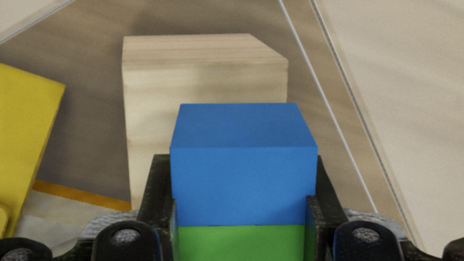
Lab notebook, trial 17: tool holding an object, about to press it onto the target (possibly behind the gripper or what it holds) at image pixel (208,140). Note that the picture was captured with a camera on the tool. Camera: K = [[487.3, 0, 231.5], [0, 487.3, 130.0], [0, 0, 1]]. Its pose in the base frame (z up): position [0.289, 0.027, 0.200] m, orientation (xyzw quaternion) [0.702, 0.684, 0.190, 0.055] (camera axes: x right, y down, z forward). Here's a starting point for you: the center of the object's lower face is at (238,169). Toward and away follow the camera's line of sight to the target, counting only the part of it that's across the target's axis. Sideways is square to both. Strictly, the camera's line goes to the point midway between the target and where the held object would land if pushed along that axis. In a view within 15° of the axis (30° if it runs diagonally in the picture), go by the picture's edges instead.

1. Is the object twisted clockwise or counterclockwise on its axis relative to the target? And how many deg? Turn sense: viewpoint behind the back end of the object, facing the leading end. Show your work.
Across its leading end, its midline runs from (182,170) to (293,168)
Matched to the target, that would run from (182,169) to (293,169)
So it's rolled about 1° counterclockwise
=> 1° counterclockwise

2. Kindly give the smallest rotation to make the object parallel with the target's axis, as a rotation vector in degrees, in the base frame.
[-10, -1, 0]

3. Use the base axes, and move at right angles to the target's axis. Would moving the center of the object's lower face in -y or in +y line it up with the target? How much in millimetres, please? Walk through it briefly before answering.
Move right ≈ -4.5 mm, along [-0.39, 0.92, 0.00]
Move away from the camera ≈ -5.1 mm, along [0.92, 0.39, 0.00]
y: -4.5 × 0.92 + -5.1 × 0.39 = -6.1 mm
=> 6.1 mm -y

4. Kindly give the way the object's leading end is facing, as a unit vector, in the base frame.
[-0.01, 0.17, -0.99]

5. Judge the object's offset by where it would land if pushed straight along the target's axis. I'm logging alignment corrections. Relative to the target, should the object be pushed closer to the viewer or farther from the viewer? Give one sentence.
It should be pushed closer to the viewer.

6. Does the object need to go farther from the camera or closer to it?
Closer to the camera, by 5.1 mm.

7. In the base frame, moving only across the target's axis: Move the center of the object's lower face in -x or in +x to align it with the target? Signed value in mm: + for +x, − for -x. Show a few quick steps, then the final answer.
Move right ≈ -4.5 mm, along [-0.39, 0.92, 0.00]
Move away from the camera ≈ -5.1 mm, along [0.92, 0.39, 0.00]
x: -4.5 × -0.39 + -5.1 × 0.92 = -2.9 mm
=> -2.9

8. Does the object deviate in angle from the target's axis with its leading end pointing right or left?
Right

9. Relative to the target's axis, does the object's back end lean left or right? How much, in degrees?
9° left

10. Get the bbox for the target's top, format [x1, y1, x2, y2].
[120, 58, 289, 218]

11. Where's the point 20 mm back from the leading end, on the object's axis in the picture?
(241,203)

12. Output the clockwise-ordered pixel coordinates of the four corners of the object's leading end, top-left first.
(180,103), (296,102), (290,228), (185,230)

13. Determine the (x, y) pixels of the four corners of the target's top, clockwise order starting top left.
(120,64), (289,58), (282,204), (131,218)

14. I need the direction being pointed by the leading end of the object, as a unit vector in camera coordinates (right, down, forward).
[-0.03, -0.35, 0.94]

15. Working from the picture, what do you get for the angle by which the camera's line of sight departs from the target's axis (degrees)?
23

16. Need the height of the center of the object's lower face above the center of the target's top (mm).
16.7

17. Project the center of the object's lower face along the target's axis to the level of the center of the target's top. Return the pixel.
(227,148)

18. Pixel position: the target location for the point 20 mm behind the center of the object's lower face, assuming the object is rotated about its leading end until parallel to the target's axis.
(254,201)

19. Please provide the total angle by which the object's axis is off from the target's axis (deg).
10
